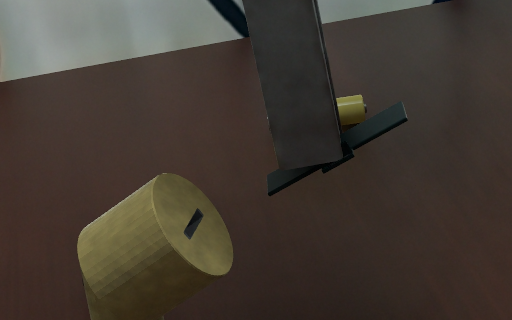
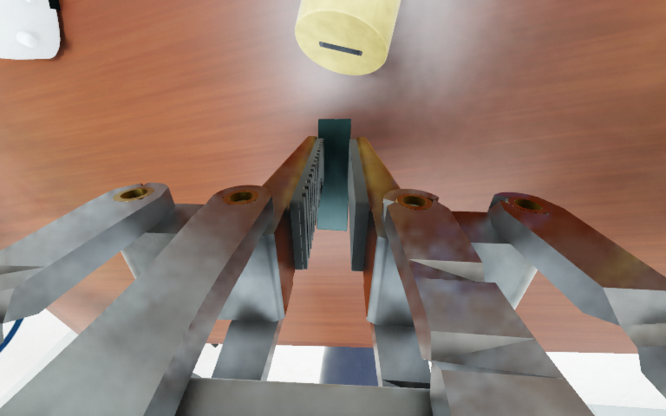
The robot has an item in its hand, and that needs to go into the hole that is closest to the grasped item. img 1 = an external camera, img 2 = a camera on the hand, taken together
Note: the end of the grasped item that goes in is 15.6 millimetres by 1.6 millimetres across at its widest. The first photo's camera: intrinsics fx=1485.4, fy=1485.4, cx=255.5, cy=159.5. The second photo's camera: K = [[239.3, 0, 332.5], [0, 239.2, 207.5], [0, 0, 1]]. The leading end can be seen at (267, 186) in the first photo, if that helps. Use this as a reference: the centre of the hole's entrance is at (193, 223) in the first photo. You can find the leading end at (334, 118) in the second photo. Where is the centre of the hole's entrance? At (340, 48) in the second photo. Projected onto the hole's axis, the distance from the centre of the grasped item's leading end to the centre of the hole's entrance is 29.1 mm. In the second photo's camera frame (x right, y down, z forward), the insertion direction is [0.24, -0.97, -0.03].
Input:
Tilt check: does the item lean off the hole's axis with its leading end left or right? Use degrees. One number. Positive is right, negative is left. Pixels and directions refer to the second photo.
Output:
-13
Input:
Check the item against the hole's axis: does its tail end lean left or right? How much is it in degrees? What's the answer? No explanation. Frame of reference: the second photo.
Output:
13 degrees right
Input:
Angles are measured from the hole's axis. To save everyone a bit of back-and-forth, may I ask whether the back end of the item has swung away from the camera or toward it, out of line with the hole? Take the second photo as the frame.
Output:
Away
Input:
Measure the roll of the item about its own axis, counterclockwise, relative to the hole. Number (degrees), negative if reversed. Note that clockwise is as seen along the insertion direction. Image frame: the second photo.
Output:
7
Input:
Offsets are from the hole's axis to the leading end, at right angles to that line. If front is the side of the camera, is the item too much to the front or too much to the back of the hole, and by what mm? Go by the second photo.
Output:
Too much to the back, 4.1 mm.
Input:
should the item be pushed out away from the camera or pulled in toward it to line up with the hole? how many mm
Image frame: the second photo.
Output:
pulled in toward the camera, 4.1 mm
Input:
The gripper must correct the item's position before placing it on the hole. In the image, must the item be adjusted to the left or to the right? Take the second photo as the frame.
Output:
To the left
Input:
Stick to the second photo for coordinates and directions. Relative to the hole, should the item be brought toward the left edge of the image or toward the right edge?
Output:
It should be brought toward the left edge.
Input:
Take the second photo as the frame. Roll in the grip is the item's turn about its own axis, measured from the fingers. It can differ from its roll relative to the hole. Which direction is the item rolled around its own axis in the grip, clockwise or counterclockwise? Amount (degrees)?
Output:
8 degrees counterclockwise
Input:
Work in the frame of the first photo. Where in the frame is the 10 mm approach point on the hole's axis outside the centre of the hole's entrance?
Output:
(214, 209)
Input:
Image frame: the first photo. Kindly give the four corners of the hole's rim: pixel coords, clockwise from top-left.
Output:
(197, 209), (202, 216), (190, 238), (184, 231)
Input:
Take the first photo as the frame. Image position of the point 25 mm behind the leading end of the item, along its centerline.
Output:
(331, 151)
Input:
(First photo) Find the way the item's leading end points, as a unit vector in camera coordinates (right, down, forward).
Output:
[-0.86, 0.48, 0.19]
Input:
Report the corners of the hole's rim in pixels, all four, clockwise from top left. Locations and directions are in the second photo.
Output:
(321, 42), (359, 50), (359, 55), (322, 46)
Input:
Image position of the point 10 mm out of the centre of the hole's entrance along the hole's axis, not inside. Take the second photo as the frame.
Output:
(335, 71)
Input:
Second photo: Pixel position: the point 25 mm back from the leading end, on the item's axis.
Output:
(333, 172)
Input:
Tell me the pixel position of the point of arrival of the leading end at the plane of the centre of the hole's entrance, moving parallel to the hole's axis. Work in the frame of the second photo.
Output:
(349, 57)
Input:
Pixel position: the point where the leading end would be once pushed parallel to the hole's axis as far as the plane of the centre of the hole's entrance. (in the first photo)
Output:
(205, 228)
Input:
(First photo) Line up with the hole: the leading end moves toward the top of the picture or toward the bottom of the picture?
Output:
up
